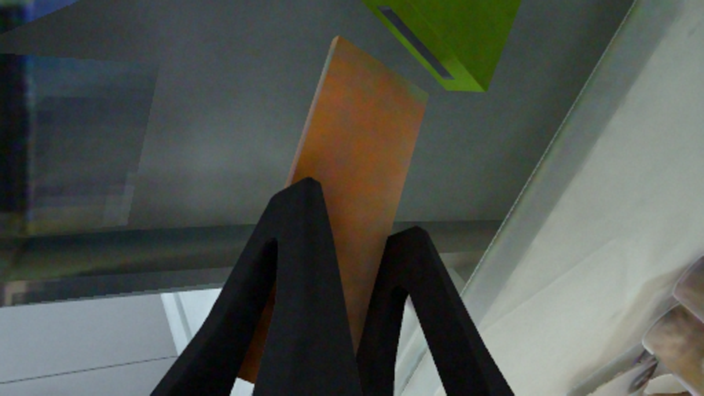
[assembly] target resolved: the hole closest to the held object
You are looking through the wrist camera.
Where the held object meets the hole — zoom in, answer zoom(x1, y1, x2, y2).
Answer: zoom(240, 0, 620, 380)
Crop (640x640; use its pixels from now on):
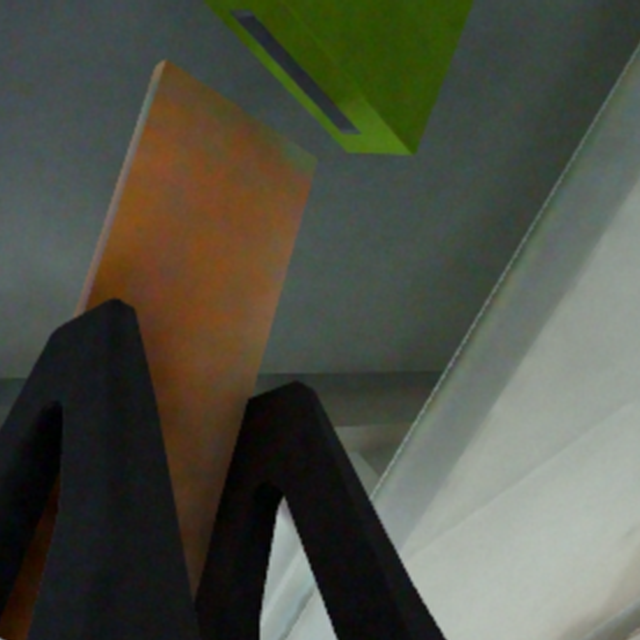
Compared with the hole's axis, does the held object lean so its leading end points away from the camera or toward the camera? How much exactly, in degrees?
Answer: away, 6°
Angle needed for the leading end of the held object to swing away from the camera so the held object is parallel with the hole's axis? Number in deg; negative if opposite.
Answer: -6
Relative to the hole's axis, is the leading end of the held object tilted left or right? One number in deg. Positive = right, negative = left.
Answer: -5
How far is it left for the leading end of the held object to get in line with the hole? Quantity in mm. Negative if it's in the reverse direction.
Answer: -7
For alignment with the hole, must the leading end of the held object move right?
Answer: yes
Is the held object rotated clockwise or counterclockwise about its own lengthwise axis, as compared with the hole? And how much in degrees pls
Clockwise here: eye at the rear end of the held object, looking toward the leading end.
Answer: counterclockwise, 16°
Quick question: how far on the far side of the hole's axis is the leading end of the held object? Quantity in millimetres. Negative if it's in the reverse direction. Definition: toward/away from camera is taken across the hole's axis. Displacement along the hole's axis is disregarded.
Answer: -2
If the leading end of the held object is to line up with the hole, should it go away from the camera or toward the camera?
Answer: away
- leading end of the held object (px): [241, 112]
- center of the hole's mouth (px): [300, 77]
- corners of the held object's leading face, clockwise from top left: [155, 65], [166, 58], [318, 156], [307, 160]
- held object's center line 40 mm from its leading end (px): [170, 345]
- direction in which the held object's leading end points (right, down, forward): [0.28, -0.93, 0.24]
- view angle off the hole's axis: 64°
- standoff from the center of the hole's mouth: 11 mm
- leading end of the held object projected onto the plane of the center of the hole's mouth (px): [264, 55]
